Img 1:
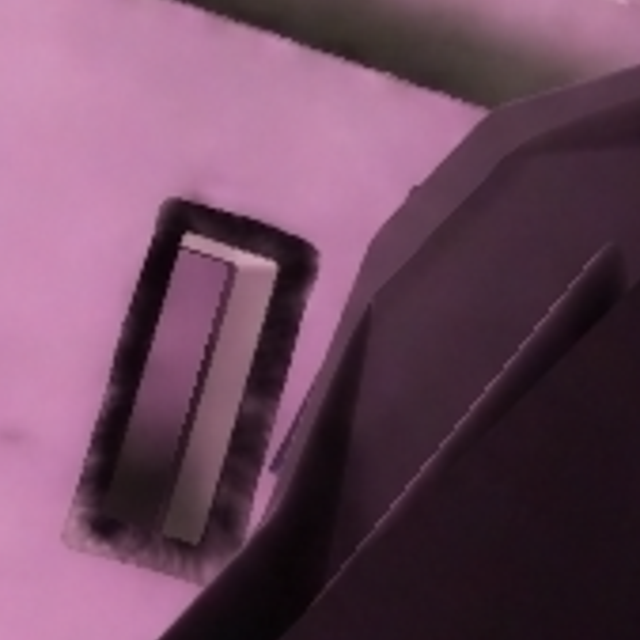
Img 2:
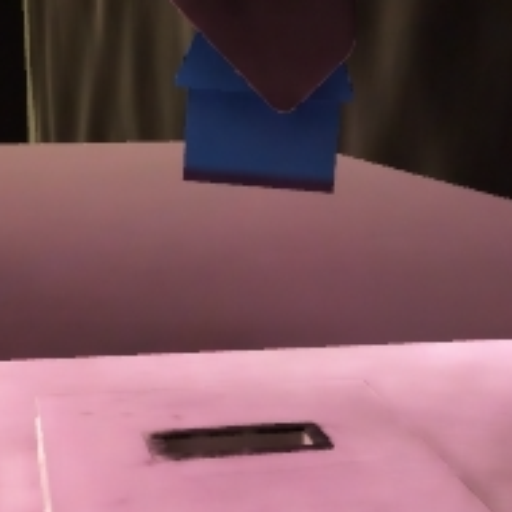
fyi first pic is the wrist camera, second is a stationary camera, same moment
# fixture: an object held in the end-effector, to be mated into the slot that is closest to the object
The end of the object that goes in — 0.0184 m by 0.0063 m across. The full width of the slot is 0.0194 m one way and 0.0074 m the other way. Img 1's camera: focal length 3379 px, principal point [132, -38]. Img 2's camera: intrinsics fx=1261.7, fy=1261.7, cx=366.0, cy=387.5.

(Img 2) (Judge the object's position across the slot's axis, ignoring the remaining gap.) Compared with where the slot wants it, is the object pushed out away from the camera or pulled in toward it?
Pushed out

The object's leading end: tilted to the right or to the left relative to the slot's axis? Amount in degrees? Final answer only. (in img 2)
3° left

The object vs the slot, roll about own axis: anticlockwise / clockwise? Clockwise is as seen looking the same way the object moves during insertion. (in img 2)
clockwise

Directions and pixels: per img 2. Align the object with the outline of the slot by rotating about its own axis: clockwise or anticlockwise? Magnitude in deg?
13° anticlockwise
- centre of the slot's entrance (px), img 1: [194, 387]
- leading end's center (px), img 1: [386, 354]
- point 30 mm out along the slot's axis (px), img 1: [367, 400]
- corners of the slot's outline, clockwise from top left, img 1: [184, 228], [285, 262], [204, 548], [100, 516]
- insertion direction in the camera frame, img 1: [-0.31, 0.09, 0.95]
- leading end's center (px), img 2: [259, 184]
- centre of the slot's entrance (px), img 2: [239, 439]
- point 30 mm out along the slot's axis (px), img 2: [240, 211]
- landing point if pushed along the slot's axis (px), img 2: [257, 436]
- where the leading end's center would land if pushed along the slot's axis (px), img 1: [192, 346]

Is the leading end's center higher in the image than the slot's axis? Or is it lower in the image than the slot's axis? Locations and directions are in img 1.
higher

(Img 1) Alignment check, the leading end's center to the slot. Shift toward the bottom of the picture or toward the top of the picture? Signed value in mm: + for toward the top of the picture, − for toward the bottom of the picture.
-2.7

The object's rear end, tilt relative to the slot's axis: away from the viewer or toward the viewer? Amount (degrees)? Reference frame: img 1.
0°
